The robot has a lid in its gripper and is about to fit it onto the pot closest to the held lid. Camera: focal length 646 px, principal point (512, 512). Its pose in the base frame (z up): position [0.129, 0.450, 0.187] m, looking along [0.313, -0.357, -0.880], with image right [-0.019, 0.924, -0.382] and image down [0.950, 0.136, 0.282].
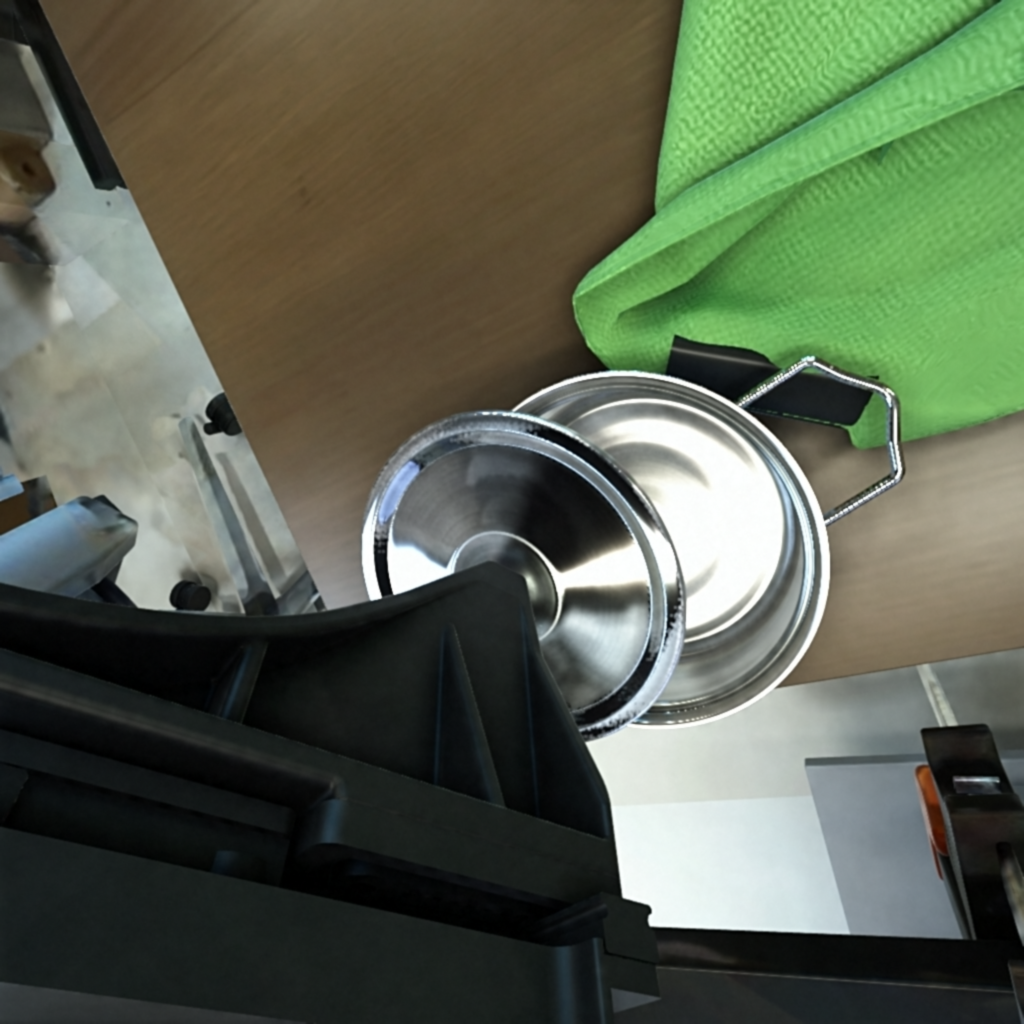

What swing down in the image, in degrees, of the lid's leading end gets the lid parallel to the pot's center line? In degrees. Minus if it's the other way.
+1.4
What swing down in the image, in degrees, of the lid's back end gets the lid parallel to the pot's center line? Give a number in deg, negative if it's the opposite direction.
-1.4
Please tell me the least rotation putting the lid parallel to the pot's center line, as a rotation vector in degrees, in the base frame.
[-4, -1, 0]
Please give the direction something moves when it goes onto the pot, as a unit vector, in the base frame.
[0.00, 0.00, -1.00]
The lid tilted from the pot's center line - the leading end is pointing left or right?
right
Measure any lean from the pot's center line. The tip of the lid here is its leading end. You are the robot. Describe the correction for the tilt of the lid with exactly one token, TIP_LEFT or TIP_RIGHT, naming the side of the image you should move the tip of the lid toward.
TIP_LEFT
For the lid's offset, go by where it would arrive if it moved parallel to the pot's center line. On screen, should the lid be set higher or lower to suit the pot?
higher
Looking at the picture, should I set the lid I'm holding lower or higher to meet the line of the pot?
higher
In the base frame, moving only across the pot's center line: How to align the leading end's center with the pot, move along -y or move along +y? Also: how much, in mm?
+y, 29.7 mm
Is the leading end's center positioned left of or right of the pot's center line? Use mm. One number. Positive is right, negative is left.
-29.9
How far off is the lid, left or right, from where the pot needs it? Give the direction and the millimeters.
29.9 mm left
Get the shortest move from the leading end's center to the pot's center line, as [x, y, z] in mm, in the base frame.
[-10.4, 29.7, 0.0]
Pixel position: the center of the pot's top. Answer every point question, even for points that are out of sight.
(620, 562)
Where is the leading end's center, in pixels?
(508, 585)
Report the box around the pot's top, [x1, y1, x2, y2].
[452, 371, 830, 727]
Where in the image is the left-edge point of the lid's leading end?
(366, 556)
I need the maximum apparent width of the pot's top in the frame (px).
387 px
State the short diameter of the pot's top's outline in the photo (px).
347 px
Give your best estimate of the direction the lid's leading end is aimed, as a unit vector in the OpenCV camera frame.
[0.44, -0.30, 0.85]
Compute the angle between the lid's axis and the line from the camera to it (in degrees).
36.3°
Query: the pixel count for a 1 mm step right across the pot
3.8
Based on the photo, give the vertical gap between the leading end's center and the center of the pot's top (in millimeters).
4.6 mm
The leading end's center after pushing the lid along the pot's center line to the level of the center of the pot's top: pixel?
(514, 579)
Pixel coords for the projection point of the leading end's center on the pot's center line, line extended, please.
(615, 569)
